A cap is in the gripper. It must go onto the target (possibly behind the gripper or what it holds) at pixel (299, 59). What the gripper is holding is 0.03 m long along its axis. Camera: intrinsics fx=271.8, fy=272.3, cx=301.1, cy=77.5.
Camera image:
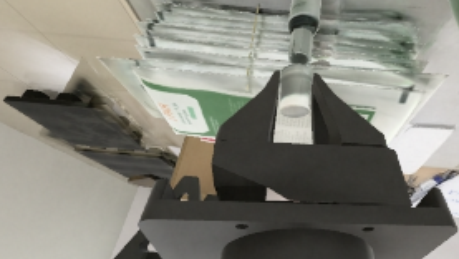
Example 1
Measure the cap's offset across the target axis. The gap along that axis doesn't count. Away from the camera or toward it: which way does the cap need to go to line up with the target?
away

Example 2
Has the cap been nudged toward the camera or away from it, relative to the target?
Toward it
